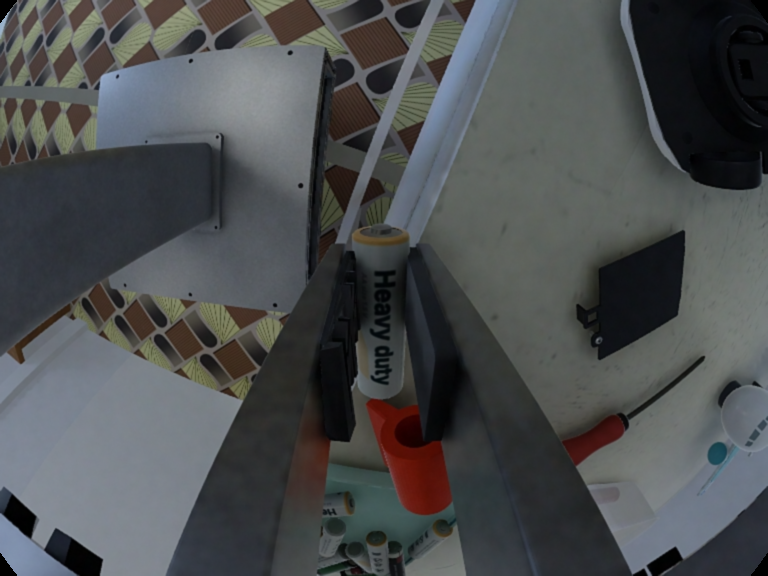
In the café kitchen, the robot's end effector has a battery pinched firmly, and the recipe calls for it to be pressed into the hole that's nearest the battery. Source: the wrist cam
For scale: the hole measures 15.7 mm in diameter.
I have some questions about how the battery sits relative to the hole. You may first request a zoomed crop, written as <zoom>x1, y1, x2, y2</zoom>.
<zoom>260, 200, 540, 480</zoom>
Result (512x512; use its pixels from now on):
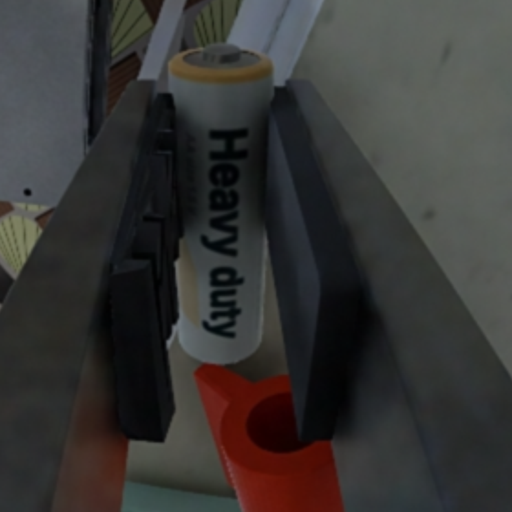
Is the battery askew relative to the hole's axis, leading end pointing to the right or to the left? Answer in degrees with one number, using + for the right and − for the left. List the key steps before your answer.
Leading end at x=220, y=339
50 mm back along its center line: x=221, y=50
If it were straight, that would be at x=153, y=55
The difference has a component of 67.4 px to the right
At about 7.5 px/mm, that's 67.4 / 7.5 = 9.0 mm
Its rear end leans asin(9.0 / 50) = 10° that way, so its leading end points to the left
=> -10
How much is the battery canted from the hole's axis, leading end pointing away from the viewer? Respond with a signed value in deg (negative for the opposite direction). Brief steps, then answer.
If it were straight, the battery would be seen about 49° from end-on
It's seen about 48° from end-on
Its rear end leans 49 - 48 = 1° toward the viewer, so its leading end points away from the viewer
=> 1
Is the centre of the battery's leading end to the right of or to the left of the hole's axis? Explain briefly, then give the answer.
Leading end at x=220, y=339, hole at x=286, y=421
Gap along the axis ≈ 22.5 mm
Pushed straight in, it lands at x=240, y=421
Its miss has a component of 44.1 px to the left
Scale that way ≈ 5.16 px/mm
Offset = 44.1 / 5.16 = 8.5 mm
=> left
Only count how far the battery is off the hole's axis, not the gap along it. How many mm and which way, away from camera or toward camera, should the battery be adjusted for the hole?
2.5 mm toward the camera.
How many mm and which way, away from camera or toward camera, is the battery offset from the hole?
2.5 mm away from the camera.
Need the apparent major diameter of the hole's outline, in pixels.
81
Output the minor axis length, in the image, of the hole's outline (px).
60
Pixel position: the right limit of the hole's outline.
x=325, y=412
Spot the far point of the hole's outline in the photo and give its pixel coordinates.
x=278, y=393
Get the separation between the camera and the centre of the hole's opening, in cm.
11.7 cm
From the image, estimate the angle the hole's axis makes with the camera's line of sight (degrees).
40
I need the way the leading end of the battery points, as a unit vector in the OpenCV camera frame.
[-0.01, 0.91, 0.42]
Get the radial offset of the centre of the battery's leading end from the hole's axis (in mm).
8.9
